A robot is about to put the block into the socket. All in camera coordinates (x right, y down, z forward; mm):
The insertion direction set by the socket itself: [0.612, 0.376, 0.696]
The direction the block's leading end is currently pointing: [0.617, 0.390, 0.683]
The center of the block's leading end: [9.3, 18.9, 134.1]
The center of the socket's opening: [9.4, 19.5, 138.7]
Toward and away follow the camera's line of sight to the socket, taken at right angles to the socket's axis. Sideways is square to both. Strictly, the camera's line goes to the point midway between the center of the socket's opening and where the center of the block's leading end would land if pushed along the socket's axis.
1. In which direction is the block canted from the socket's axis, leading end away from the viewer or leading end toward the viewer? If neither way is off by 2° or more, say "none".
none
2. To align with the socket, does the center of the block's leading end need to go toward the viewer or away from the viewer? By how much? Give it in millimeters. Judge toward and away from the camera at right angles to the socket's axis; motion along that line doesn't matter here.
Away, 3 mm
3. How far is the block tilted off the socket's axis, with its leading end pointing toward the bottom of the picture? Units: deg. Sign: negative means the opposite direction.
1
